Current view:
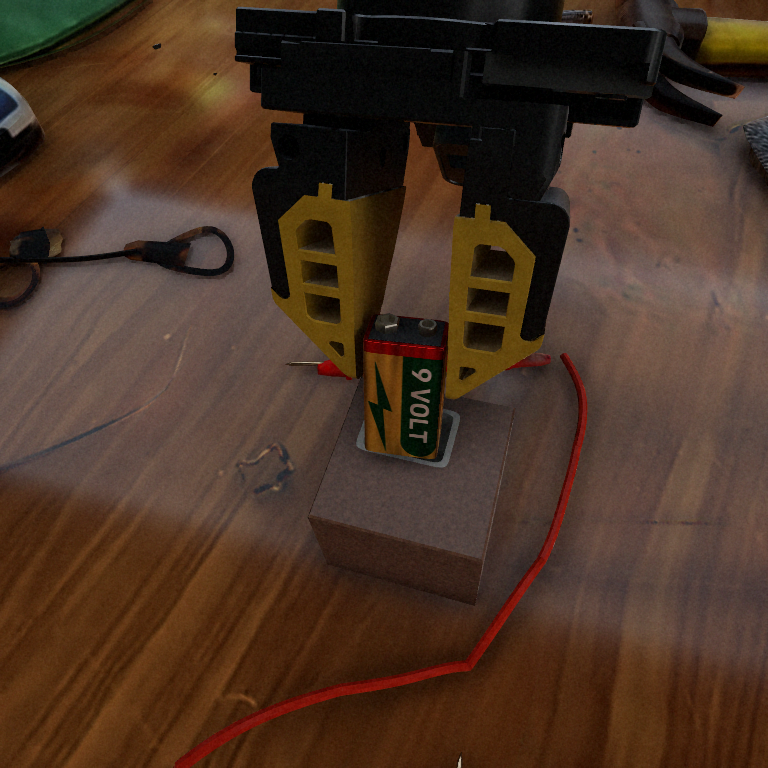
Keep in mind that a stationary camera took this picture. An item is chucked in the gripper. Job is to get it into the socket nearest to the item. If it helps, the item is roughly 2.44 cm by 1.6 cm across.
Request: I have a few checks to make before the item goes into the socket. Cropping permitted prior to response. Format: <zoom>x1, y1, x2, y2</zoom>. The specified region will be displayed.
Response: <zoom>270, 280, 510, 520</zoom>
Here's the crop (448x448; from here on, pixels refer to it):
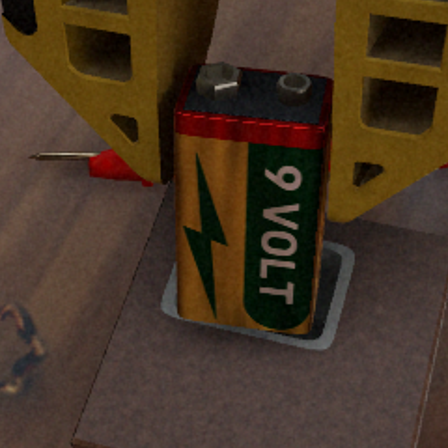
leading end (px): (248, 299)
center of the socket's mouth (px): (258, 280)
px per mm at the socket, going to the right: 5.3
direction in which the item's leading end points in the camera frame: [-0.01, 0.78, 0.63]
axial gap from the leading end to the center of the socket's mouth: 3.3 mm
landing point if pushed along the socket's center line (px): (249, 308)
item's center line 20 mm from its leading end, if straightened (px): (243, 241)

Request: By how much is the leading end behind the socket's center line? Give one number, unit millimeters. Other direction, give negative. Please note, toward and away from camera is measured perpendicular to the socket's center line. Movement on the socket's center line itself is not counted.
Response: -5.8

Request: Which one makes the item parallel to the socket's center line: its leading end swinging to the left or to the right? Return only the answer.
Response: right

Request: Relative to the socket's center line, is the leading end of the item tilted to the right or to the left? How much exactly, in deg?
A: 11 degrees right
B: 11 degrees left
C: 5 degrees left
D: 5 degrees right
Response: C

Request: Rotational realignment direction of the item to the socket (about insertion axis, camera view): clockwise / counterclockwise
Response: clockwise

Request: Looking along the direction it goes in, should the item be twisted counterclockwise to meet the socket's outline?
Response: No.

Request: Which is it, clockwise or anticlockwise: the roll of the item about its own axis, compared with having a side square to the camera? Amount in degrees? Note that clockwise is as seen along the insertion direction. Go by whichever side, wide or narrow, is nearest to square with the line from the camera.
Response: 7 degrees clockwise

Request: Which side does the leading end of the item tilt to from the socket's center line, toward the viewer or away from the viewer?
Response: toward

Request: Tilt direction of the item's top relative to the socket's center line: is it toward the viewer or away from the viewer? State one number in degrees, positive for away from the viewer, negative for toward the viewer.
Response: 16

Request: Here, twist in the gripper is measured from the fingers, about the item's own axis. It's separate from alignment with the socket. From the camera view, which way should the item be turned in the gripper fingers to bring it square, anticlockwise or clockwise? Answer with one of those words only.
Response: clockwise

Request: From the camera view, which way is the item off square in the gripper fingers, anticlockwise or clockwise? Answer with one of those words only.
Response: anticlockwise
